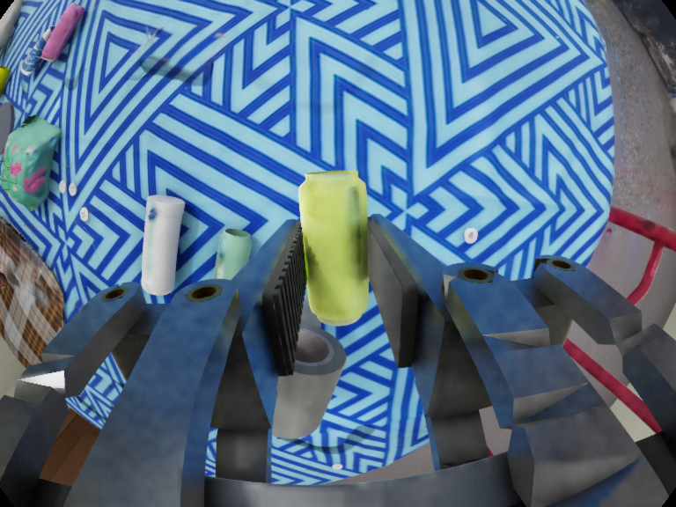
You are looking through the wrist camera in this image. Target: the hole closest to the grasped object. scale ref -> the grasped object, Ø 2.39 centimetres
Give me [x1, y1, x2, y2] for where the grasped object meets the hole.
[150, 120, 440, 410]
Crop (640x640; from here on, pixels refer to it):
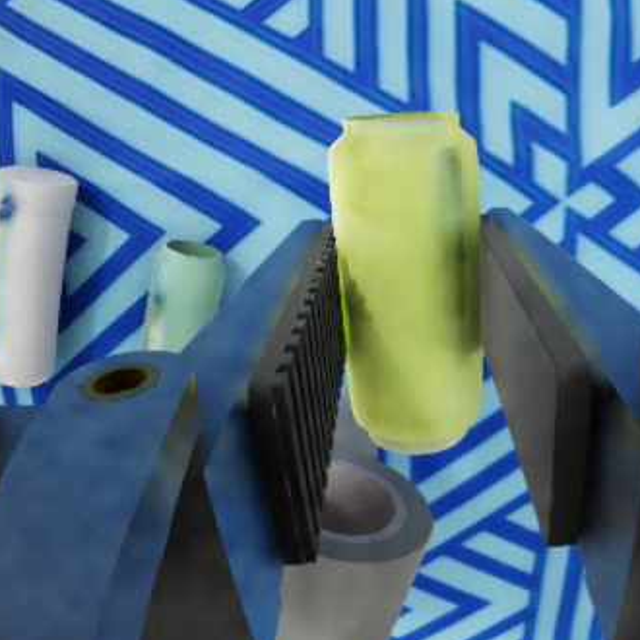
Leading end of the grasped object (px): (418, 427)
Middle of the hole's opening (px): (337, 496)
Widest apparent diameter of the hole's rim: 122 px
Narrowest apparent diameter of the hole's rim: 67 px
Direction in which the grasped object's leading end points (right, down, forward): [0.05, 0.94, 0.33]
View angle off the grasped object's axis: 58 deg
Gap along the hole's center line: 22 mm
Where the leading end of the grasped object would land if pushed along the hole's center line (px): (386, 517)
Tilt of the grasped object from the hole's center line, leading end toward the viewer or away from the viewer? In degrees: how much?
Away, 7 deg
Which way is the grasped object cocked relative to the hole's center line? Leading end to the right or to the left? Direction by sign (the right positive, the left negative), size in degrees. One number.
19
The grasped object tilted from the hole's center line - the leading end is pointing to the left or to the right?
Right
